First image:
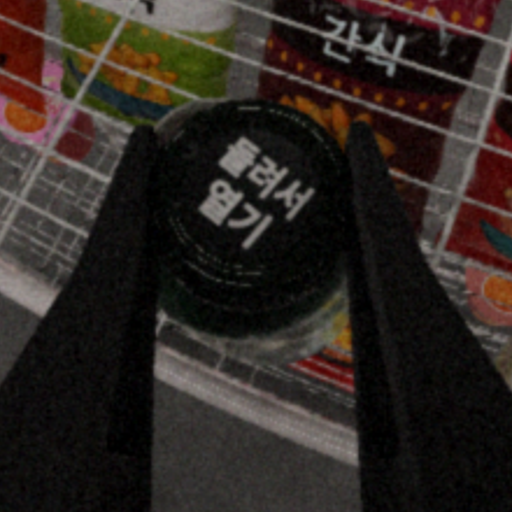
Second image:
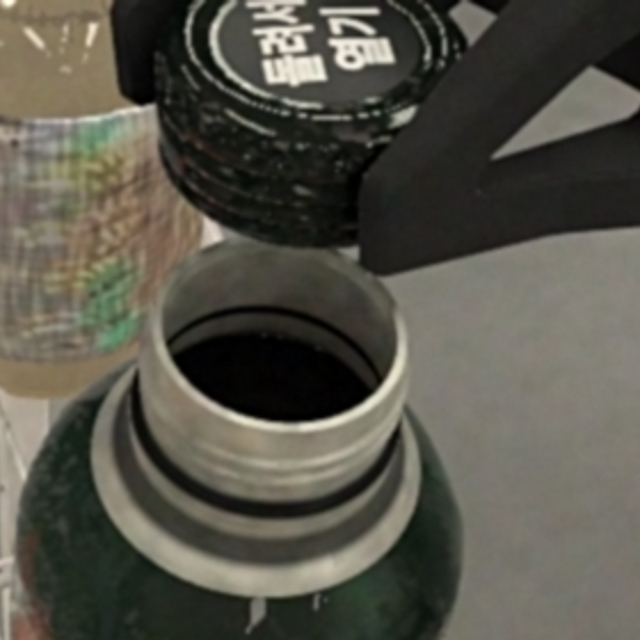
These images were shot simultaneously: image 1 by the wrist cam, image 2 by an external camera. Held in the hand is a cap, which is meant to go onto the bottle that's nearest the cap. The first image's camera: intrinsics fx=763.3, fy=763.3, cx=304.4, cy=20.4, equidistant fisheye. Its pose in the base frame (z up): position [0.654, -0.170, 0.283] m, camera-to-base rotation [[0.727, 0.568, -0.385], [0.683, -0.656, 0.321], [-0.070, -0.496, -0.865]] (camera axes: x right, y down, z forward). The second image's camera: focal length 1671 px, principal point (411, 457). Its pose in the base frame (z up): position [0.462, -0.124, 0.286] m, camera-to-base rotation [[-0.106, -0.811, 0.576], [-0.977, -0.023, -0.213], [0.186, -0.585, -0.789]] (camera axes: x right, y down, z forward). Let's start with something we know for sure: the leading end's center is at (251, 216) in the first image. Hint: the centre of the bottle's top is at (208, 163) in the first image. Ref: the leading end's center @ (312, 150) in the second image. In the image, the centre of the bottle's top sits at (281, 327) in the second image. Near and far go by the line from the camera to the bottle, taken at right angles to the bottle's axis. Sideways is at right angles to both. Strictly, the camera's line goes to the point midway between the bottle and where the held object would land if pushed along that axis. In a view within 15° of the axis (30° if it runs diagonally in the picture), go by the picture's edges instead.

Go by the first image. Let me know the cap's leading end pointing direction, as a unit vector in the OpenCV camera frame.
[-0.06, 0.49, 0.87]
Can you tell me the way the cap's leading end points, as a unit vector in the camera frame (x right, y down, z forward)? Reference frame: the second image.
[-0.09, 0.66, 0.74]
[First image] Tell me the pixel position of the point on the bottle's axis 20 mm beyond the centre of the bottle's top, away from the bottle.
(189, 128)
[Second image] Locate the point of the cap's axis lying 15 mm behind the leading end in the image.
(318, 48)
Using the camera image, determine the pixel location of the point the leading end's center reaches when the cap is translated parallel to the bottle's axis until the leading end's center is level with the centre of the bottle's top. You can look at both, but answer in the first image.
(259, 231)
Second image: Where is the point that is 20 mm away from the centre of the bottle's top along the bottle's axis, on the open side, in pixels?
(303, 213)
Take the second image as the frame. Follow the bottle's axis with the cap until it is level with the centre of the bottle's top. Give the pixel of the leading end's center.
(298, 218)
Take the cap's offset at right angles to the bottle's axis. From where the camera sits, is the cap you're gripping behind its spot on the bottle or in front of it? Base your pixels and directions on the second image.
Behind
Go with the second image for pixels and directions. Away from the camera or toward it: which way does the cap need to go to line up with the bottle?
toward
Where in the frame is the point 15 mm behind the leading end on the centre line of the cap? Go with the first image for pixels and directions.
(250, 194)
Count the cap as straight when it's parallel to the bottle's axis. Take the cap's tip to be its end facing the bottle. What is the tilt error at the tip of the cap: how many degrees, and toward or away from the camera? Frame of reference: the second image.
4.5° toward the camera
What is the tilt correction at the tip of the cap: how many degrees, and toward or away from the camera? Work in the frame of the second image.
4.5° away from the camera
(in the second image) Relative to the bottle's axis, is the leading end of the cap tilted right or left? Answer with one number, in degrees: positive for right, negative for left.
+5.8
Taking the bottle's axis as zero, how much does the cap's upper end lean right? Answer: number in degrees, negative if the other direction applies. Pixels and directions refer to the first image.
+6.2
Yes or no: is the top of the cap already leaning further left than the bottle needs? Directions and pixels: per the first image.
no
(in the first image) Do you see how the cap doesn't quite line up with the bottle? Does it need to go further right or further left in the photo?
It needs to go further left.
